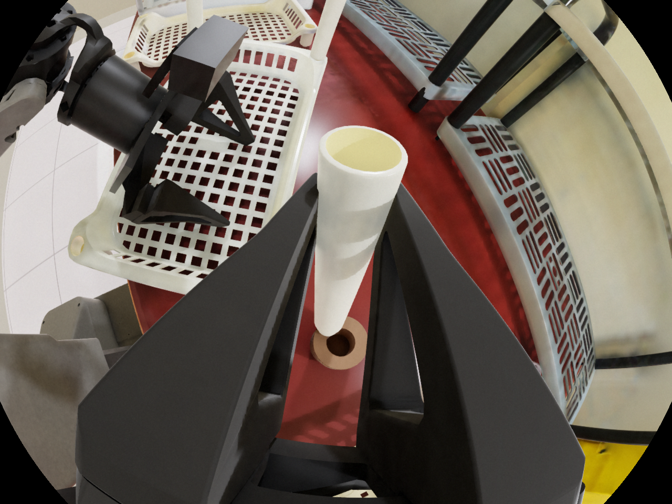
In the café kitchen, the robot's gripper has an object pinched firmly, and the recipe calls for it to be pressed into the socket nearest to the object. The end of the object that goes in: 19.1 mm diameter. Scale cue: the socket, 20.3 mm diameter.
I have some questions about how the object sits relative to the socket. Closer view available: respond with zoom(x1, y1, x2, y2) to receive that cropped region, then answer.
zoom(280, 290, 380, 390)
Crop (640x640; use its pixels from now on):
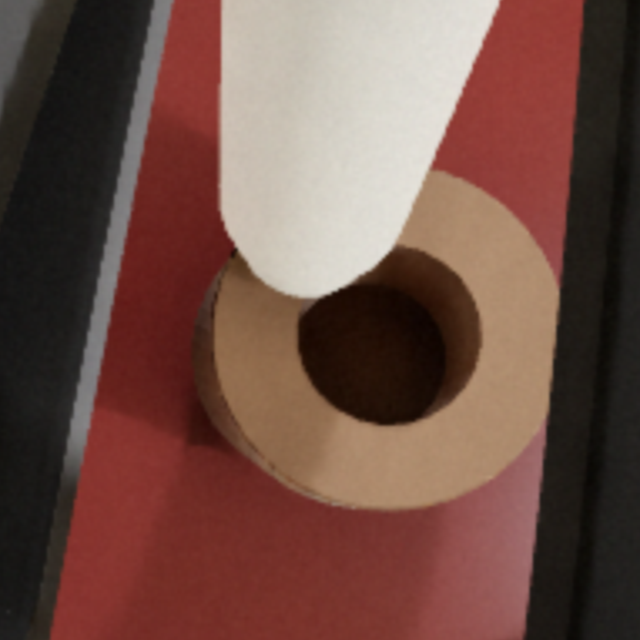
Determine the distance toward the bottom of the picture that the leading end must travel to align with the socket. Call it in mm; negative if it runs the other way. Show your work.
Leading end at [306, 232], socket at [389, 334]
Gap along the axis ≈ 2.1 mm
Pushed straight in, it lands at [305, 235]
Its miss has a component of 98.4 px toward the top of the picture
Scale that way ≈ 8.83 px/mm
Offset = 98.4 / 8.83 = 11.1 mm
Answer: 11.1
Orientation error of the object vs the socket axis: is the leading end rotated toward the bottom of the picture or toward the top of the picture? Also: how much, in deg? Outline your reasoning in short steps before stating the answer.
Leading end at [306, 232]
50 mm back along its center line: [339, 74]
If it were straight, that would be at [328, 133]
The difference has a component of 59.8 px toward the top of the picture
At about 11.91 px/mm, that's 59.8 / 11.91 = 5.0 mm
Its tail end leans asin(5.0 / 50) = 6° that way, so its leading end points toward the bottom of the picture
Answer: 6 deg down
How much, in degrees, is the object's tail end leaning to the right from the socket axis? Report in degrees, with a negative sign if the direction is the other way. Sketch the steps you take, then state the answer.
Leading end at [306, 232]
50 mm back along its center line: [339, 74]
If it were straight, that would be at [328, 133]
The difference has a component of 11.1 px to the right
At about 12.34 px/mm, that's 11.1 / 12.34 = 0.9 mm
Its tail end leans asin(0.9 / 50) = 1° that way, so its leading end points to the left
Answer: 1
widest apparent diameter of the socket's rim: 186 px
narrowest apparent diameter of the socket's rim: 180 px
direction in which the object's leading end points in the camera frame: [-0.08, 0.53, 0.85]
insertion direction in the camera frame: [-0.07, 0.44, 0.90]
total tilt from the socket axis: 6 deg
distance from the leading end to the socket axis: 14.5 mm
